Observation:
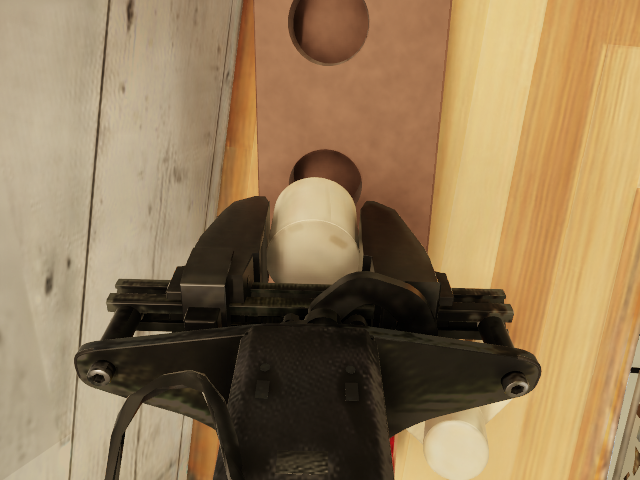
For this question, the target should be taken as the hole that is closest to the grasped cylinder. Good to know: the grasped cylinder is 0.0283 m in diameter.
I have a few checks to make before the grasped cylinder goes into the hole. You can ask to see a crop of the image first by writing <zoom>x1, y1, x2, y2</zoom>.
<zoom>240, 120, 430, 310</zoom>
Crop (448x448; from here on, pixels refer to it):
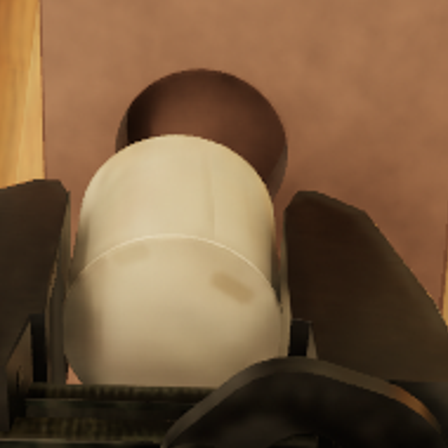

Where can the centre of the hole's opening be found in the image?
(200, 155)

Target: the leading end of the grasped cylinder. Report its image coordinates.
(177, 222)

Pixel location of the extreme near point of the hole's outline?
(218, 70)

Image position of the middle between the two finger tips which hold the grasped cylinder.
(175, 248)

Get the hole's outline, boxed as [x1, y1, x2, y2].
[114, 69, 287, 236]

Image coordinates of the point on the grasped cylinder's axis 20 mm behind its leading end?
(173, 292)

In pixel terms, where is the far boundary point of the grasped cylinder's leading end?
(160, 303)

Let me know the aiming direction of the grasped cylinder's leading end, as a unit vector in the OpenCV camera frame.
[0.01, -0.51, 0.86]

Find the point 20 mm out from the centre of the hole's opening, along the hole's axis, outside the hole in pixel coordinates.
(194, 189)

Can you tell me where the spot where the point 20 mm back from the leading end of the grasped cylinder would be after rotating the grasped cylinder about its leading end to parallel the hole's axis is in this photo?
(166, 270)

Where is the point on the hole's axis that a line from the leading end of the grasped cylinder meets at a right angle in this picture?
(190, 211)

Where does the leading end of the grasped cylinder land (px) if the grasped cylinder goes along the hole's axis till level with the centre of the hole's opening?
(189, 164)

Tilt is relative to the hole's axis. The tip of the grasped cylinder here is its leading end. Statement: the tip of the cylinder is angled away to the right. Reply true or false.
false

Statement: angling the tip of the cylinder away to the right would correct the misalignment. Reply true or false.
true

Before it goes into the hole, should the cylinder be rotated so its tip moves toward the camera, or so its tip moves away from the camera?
It should be rotated so its tip moves away from the camera.

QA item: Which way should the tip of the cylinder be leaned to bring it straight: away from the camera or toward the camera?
The tip should be leaned 9° away from the camera.

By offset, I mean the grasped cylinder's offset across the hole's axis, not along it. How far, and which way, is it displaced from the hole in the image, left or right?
1.5 mm left

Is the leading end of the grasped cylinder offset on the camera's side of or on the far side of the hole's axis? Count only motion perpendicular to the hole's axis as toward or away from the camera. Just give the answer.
far side

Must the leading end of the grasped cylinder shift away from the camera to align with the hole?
no

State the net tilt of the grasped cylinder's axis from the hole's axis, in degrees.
10
